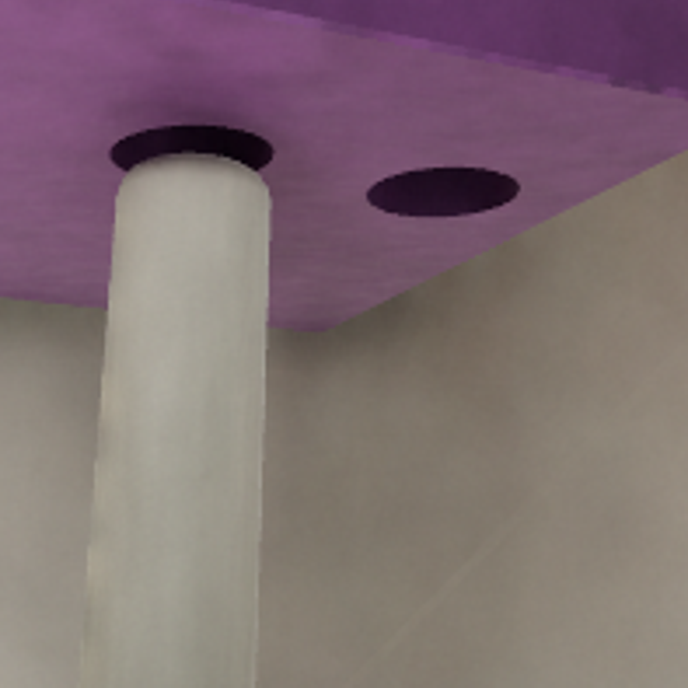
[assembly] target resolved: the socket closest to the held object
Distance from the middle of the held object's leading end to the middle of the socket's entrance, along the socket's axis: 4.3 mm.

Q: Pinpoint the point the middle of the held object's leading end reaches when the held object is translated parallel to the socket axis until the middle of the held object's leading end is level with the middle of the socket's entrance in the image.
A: (195, 125)
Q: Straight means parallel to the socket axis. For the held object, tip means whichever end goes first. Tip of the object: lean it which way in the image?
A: Left
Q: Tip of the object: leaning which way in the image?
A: Right
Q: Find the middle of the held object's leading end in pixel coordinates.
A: (195, 171)
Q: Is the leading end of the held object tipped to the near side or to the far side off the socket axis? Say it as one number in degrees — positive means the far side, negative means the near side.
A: 1
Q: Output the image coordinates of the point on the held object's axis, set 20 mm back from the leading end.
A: (183, 397)
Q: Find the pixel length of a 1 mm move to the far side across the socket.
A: 3.6
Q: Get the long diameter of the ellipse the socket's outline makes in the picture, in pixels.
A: 164
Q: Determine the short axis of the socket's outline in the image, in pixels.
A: 57
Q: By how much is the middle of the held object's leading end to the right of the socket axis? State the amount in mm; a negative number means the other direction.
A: 0
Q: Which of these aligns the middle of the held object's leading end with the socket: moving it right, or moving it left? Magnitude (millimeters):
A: 0 mm
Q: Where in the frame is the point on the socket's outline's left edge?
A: (109, 155)
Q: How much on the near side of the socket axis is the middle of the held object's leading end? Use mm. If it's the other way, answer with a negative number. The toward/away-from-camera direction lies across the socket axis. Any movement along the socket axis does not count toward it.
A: 8
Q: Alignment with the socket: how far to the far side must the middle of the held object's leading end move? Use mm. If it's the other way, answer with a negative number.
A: 8
